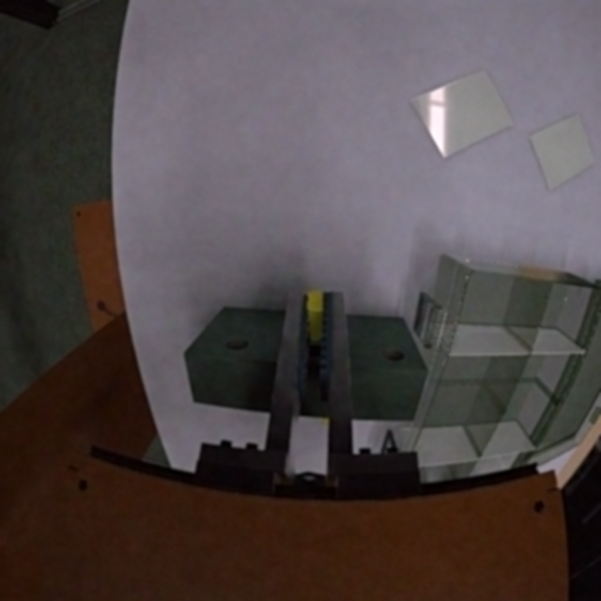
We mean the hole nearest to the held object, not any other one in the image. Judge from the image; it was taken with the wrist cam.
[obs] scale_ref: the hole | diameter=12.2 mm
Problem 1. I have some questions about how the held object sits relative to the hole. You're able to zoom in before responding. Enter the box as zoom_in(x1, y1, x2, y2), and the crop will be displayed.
zoom_in(250, 270, 360, 380)
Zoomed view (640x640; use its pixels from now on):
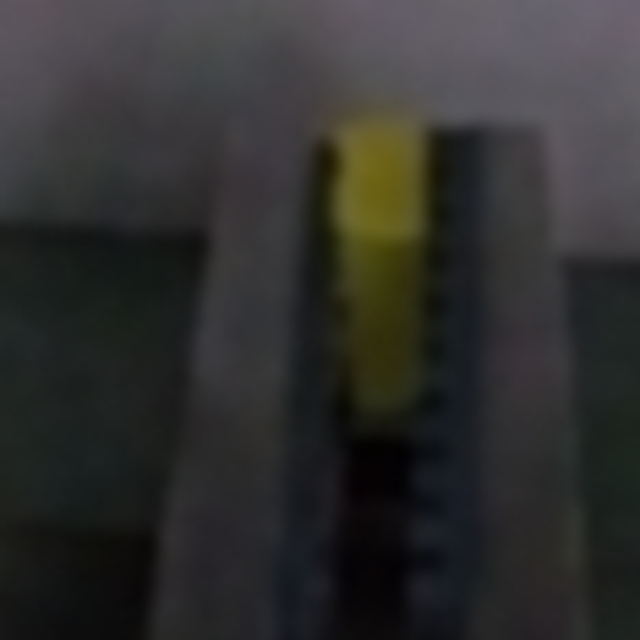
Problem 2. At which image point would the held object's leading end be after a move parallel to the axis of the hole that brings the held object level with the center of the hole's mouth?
(375, 443)
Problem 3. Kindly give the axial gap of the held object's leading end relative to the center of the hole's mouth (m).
0.0062 m
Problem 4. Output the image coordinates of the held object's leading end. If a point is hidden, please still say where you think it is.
(378, 379)
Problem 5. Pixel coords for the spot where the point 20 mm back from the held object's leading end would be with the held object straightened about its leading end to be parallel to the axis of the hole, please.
(388, 156)
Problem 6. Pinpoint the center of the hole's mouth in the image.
(375, 466)
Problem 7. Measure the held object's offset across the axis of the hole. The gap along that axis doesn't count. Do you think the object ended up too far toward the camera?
No
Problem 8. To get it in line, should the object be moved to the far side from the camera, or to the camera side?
To the camera side, 3.9 mm.
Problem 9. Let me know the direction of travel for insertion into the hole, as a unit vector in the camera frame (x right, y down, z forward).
[-0.02, 0.93, 0.36]
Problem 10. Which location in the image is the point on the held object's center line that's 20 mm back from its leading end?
(387, 214)
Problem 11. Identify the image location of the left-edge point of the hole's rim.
(302, 463)
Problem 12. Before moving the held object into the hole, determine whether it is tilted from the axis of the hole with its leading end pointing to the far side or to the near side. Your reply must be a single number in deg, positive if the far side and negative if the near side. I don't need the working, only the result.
24
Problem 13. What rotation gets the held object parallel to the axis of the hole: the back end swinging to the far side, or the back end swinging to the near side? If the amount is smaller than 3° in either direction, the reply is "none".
Far side
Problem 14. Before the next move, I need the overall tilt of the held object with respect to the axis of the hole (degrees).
24°
